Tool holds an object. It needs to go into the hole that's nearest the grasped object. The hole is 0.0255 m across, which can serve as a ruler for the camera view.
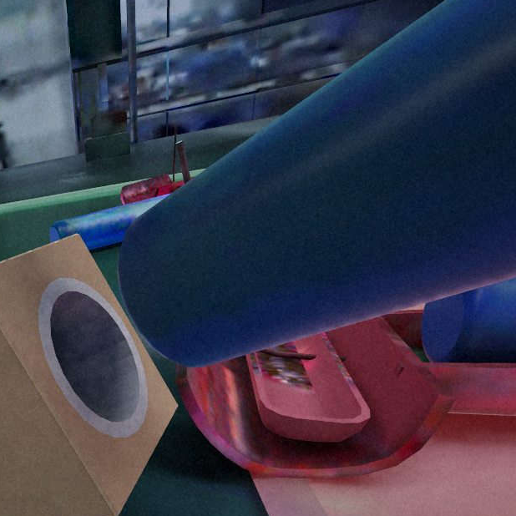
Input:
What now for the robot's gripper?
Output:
Tilt the object's back end 3° up in the image and 14° away from the camera, pivoting on its leading end. Shift the object 3.8 mm down in the image and 1.0 mm away from the camera. Then push it straight in.
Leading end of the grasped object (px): (167, 294)
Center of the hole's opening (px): (98, 354)
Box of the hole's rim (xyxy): [50, 291, 139, 422]
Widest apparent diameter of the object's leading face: 154 px
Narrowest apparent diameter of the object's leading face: 91 px
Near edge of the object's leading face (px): (121, 315)
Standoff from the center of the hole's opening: 15.8 mm
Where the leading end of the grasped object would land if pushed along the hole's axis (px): (86, 337)
